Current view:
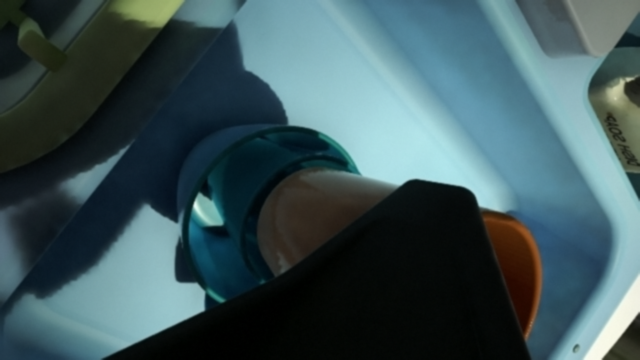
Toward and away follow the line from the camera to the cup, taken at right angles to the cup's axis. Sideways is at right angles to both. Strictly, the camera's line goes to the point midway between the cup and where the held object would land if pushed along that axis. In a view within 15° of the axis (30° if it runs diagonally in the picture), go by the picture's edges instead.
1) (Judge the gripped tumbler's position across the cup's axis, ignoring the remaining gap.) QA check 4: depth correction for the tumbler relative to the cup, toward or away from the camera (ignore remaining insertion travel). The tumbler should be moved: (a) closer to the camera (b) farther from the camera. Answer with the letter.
b

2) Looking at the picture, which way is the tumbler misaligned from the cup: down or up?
Up

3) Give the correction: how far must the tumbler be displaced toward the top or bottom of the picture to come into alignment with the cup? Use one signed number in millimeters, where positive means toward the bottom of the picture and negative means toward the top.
+0.8 mm
